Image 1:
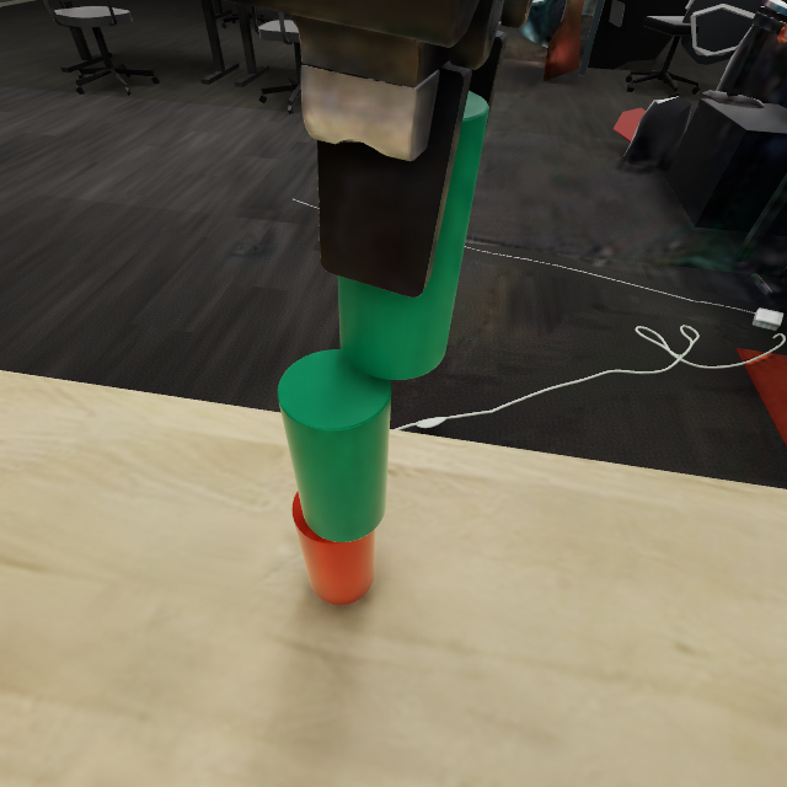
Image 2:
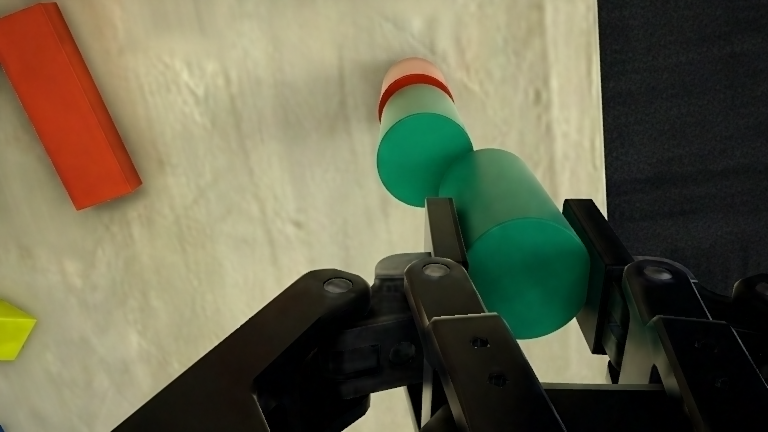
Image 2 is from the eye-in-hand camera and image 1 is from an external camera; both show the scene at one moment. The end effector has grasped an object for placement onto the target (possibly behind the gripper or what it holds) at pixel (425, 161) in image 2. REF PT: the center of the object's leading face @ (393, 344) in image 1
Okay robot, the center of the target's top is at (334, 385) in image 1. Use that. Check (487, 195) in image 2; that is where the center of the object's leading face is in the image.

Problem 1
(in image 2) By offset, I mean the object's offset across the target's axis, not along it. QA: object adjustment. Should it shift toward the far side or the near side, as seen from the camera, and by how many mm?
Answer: Near side, 15 mm
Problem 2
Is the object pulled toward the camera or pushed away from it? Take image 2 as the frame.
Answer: pushed
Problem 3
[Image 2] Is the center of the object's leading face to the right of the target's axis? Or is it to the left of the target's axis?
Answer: right
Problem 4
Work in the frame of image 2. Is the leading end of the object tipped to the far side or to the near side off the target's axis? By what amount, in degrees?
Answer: near side, 1 deg
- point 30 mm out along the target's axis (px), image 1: (326, 286)
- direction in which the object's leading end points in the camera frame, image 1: [-0.06, 0.69, 0.72]
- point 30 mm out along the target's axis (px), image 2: (429, 190)
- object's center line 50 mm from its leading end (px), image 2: (517, 263)
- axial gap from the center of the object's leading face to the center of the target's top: 2 mm
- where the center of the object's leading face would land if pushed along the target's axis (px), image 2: (486, 193)
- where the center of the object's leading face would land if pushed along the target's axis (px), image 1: (393, 349)
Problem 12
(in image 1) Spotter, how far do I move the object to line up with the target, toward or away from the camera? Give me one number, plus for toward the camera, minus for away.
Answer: +14 mm
